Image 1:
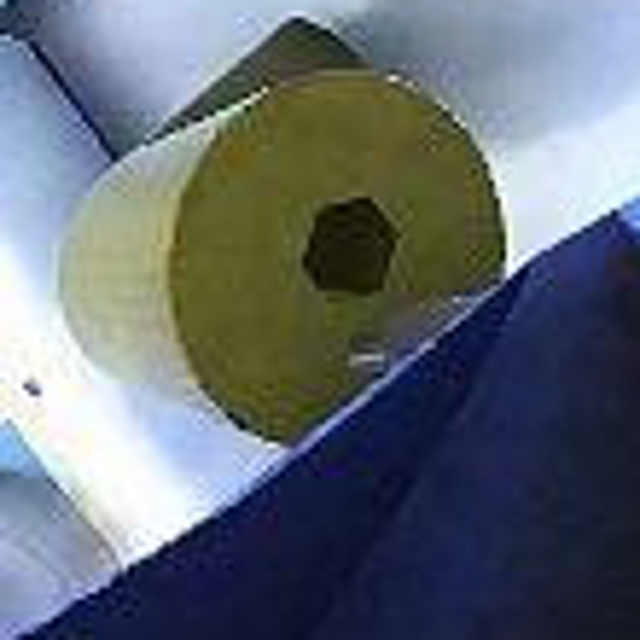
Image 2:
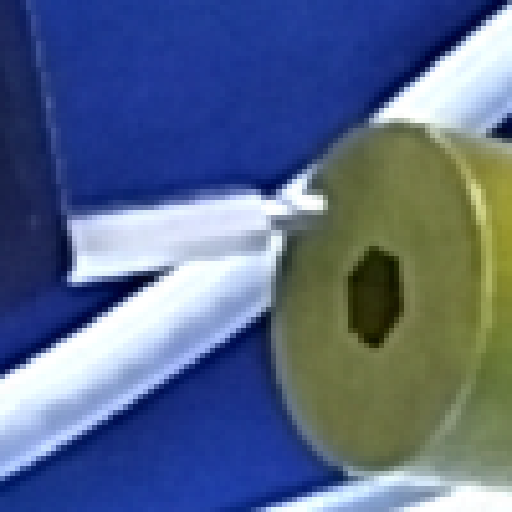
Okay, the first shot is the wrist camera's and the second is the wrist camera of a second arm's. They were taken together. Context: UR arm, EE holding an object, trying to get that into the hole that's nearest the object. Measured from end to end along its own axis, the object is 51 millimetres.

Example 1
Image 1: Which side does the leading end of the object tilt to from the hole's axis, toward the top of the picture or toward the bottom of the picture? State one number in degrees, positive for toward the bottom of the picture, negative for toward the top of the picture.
10

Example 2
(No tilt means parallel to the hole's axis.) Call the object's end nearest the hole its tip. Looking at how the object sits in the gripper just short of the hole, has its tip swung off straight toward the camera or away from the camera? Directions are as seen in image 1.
Its tip has swung 22° toward the camera.

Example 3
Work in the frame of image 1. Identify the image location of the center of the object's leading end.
(359, 354)

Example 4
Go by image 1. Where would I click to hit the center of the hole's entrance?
(350, 249)

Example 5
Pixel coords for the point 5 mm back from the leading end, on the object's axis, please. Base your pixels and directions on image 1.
(405, 345)

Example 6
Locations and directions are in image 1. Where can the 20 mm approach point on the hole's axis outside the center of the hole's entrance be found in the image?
(455, 242)

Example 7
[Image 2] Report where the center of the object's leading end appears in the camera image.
(321, 208)

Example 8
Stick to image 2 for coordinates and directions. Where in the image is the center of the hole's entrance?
(374, 296)

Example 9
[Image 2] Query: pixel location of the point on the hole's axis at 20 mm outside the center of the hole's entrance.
(142, 253)

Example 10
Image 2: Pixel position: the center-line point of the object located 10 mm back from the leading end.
(195, 226)

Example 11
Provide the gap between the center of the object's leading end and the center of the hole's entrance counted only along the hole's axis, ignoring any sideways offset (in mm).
2.8

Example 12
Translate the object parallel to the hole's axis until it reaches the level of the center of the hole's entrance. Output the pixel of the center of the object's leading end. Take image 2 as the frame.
(352, 215)

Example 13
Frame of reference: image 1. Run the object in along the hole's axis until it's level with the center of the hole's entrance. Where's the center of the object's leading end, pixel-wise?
(346, 352)
